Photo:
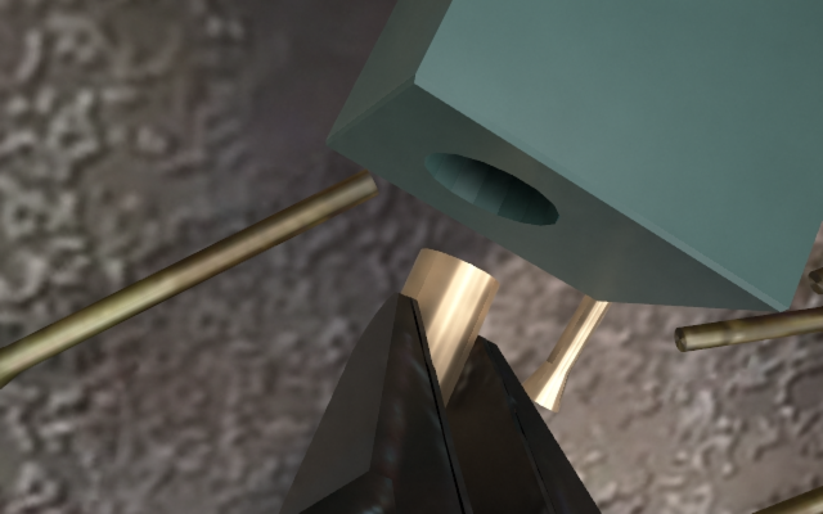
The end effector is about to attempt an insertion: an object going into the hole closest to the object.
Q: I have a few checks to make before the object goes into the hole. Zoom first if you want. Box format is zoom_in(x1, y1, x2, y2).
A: zoom_in(320, 50, 630, 360)
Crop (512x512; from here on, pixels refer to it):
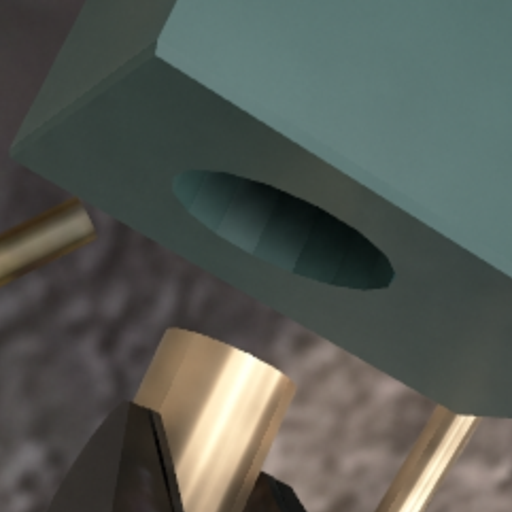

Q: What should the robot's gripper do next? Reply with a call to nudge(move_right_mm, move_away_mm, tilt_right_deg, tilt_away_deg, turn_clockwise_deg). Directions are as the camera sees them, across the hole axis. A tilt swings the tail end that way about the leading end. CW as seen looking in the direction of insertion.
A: nudge(-0.5, -2.5, -1, -1, 0)
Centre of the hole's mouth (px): [281, 232]
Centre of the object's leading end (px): [231, 359]
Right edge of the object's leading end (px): [297, 389]
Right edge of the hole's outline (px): [393, 283]
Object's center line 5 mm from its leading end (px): [195, 437]
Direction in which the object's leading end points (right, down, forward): [0.42, -0.90, 0.15]
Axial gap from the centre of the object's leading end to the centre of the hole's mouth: 7.5 mm
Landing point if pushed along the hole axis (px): [283, 247]
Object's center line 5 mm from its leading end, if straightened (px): [195, 437]
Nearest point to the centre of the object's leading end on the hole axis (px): [227, 349]
